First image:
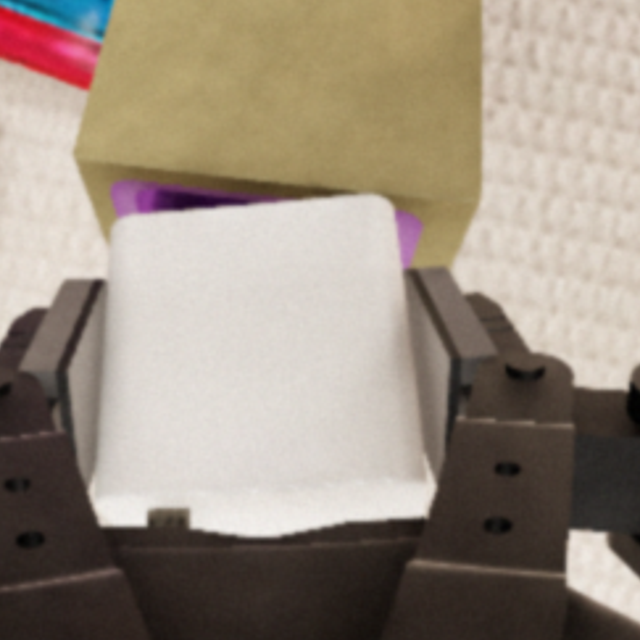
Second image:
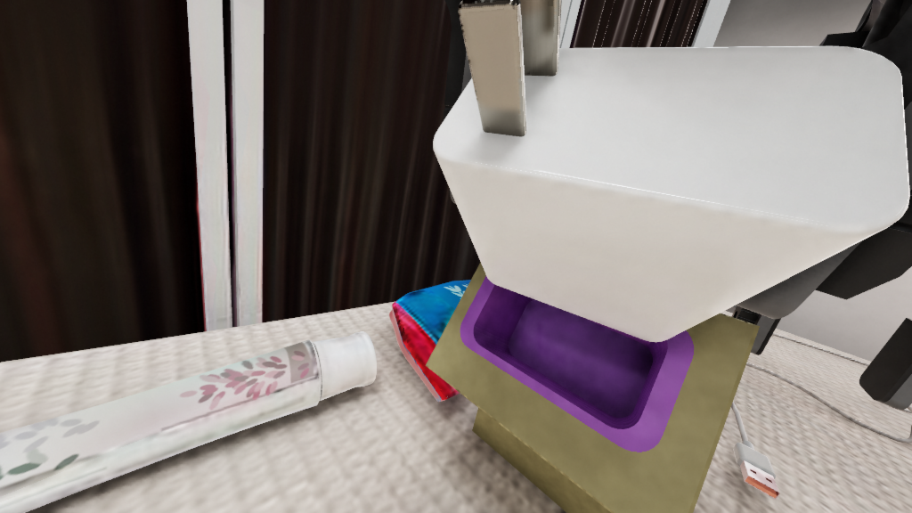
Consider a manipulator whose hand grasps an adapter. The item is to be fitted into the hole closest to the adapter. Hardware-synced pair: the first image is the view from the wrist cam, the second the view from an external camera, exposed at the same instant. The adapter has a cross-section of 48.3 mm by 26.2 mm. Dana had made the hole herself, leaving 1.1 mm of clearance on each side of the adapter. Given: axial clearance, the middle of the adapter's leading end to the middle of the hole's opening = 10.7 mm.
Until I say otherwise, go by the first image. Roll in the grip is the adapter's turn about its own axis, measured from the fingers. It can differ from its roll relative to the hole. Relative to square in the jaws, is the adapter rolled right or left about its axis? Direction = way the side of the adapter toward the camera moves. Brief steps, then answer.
Across its leading end, its midline runs from (121, 254) to (393, 231)
Square in the fingers, that would run from (119, 247) to (392, 238)
So it's rolled about 6° left
Answer: Left
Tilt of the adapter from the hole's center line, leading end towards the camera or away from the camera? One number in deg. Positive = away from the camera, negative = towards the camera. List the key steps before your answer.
If it were straight, the adapter would be seen about 67° from end-on
It's seen about 58° from end-on
Its tail end leans 67 - 58 = 9° towards the camera, so its leading end points away from the camera
Answer: 9
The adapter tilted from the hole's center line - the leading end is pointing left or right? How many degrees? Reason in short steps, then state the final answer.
Leading end at (255, 244)
50 mm back along its center line: (264, 521)
If it were straight, that would be at (211, 527)
The difference has a component of 50.8 px right
At about 6.52 px/mm, that's 50.8 / 6.52 = 7.8 mm
Its tail end leans asin(7.8 / 50) = 9° that way, so its leading end points left
Answer: 9° left
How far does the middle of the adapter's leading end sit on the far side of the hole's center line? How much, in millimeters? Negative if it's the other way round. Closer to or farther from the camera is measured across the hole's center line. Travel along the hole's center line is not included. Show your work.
The first image: leading end at (255, 244), hole at (264, 233)
The second image: leading end at (577, 267), hole at (555, 335)
Let g be the gap along the axis, d the offset away from the first image's camera, and s the offset to the right in the first image
s ≈ -1.3 mm
In the first image it looks 2.2 mm out along the axis: 0.91 g + 0.41 d = 2.2
In the second image it looks -18.0 mm across the axis (down is positive): 0.98 d - 0.22 s = -18.0
Solving: g = 10.8 mm, d = -18.7 mm
Answer: -18.7
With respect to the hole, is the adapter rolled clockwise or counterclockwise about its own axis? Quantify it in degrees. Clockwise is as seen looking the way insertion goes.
6° counterclockwise
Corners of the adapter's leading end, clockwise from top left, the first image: (104, 214), (393, 188), (392, 268), (137, 289)
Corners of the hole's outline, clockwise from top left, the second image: (504, 265), (675, 332), (631, 440), (467, 337)
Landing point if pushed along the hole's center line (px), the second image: (581, 280)
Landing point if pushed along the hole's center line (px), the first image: (264, 190)
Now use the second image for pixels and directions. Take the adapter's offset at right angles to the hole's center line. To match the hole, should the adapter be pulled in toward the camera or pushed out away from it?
Pulled in
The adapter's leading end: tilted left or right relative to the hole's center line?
Left
